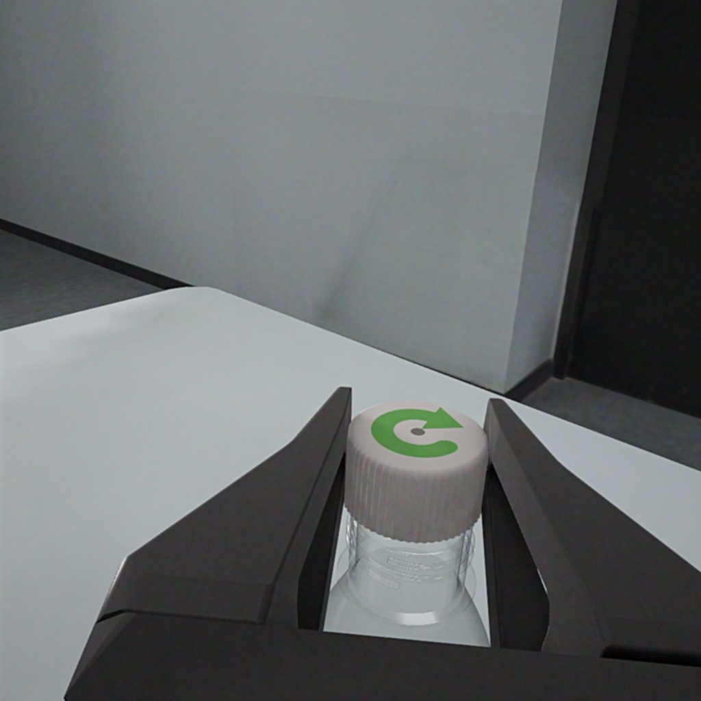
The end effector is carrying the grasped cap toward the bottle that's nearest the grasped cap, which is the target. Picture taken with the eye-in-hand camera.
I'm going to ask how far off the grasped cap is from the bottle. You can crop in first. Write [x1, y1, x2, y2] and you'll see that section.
[250, 390, 490, 630]
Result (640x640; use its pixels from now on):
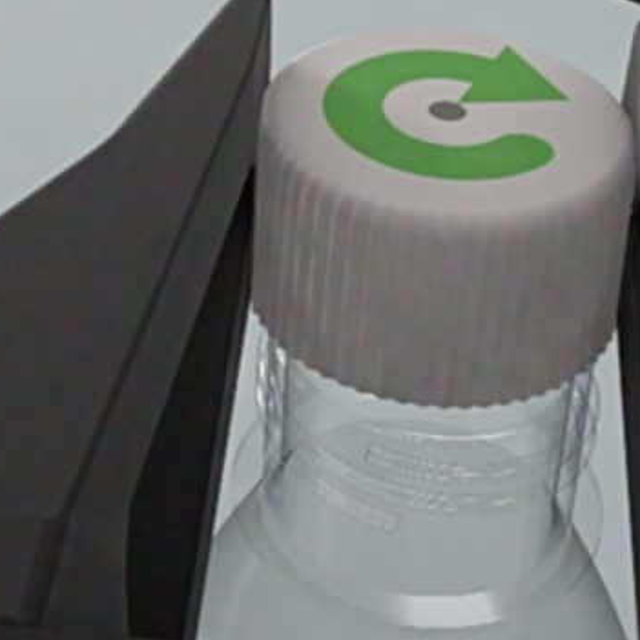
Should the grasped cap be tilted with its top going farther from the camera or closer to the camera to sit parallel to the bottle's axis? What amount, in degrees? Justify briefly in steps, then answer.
If it were straight, the grasped cap would be seen about 55° from end-on
It's seen about 54° from end-on
Its top leans 55 - 54 = 1° closer to the camera, so its bottom points farther from the camera
So: farther, 1°
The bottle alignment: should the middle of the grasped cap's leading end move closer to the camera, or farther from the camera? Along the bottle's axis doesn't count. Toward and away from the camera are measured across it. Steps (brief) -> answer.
Bottom at (430, 284), bottle at (431, 333)
Gap along the axis ≈ 3.8 mm
Pushed straight on, it lands at (426, 321)
Its miss has a component of 11.0 px farther from the camera
Scale that way ≈ 7.2 px/mm
Offset = 11.0 / 7.2 = 1.5 mm
So: closer
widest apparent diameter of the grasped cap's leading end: 376 px
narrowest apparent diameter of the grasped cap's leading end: 223 px
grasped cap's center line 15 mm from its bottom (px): (445, 132)
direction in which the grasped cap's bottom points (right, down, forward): [-0.05, 0.91, 0.41]
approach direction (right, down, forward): [-0.04, 0.92, 0.40]
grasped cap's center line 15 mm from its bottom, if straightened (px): (445, 131)
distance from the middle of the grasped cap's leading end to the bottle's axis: 1.6 mm
